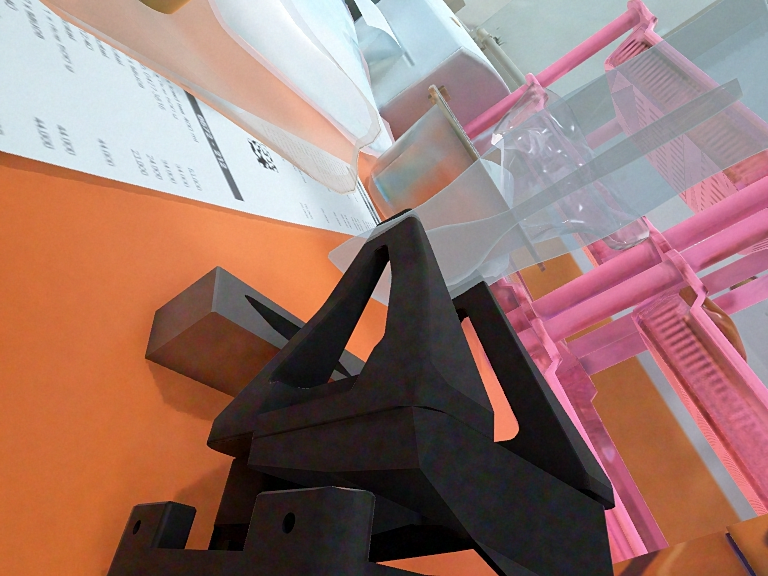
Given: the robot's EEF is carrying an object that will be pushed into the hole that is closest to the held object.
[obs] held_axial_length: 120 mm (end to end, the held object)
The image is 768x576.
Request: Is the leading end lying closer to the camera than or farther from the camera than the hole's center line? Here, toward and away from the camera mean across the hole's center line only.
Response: Farther
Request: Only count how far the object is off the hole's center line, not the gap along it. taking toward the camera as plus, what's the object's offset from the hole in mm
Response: -19 mm
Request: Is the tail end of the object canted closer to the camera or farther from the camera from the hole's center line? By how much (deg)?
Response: 11° closer
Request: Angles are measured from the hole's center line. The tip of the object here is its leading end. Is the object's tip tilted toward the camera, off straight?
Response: No.
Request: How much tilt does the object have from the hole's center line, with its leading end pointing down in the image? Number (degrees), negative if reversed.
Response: -1
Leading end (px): (375, 296)
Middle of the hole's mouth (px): (304, 340)
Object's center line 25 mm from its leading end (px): (433, 263)
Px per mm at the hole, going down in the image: 3.1
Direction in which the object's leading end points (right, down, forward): [-0.75, 0.43, 0.51]
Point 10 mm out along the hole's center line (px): (327, 326)
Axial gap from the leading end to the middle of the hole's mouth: 22 mm
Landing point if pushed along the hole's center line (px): (327, 325)
